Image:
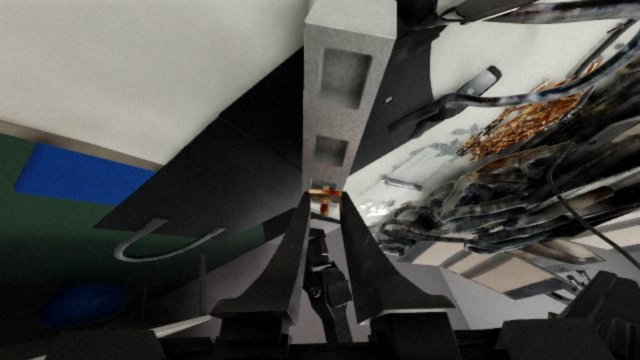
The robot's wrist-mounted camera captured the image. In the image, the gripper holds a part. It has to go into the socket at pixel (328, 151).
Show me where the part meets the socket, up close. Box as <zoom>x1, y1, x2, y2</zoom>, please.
<zoom>250, 100, 400, 250</zoom>
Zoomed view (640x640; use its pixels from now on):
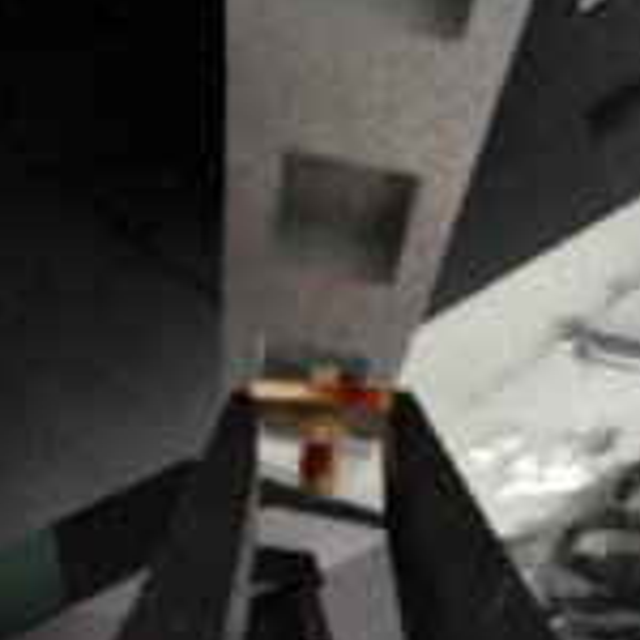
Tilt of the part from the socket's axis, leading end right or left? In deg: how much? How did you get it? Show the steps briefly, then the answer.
Leading end at x=324, y=370
10 mm back along its center line: x=320, y=433
If it were straight, that would be at x=312, y=426
The difference has a component of 9.3 px right
At about 6.64 px/mm, that's 9.3 / 6.64 = 1.4 mm
Its tail end leans asin(1.4 / 10) = 8° that way, so its leading end points left
Answer: left, 8 deg
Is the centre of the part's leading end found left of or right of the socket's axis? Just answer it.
right
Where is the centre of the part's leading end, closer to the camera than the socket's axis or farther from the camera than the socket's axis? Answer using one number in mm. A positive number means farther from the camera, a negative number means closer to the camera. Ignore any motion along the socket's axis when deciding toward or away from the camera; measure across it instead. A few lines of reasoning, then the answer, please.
Leading end at x=324, y=370, socket at x=336, y=221
Gap along the axis ≈ 14.7 mm
Pushed straight in, it lands at x=341, y=294
Its miss has a component of 70.3 px farther from the camera
Scale that way ≈ 3.96 px/mm
Offset = 70.3 / 3.96 = 17.8 mm
Answer: 17.8
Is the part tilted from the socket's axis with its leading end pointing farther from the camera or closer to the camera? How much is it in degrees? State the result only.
closer, 15 deg
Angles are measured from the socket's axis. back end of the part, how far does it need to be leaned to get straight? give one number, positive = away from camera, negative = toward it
-15°
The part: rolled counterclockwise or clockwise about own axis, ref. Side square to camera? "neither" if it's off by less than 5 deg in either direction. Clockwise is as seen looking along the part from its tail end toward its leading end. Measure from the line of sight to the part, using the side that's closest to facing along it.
neither
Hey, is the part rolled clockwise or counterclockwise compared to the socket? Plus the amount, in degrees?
counterclockwise, 6 deg
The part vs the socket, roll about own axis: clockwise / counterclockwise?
counterclockwise
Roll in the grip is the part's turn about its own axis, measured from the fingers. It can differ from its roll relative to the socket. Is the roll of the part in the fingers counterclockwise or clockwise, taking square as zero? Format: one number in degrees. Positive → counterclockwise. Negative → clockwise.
5
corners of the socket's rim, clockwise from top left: x=271, y=144, x=424, y=175, x=392, y=287, x=262, y=260
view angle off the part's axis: 74 deg
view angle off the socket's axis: 50 deg
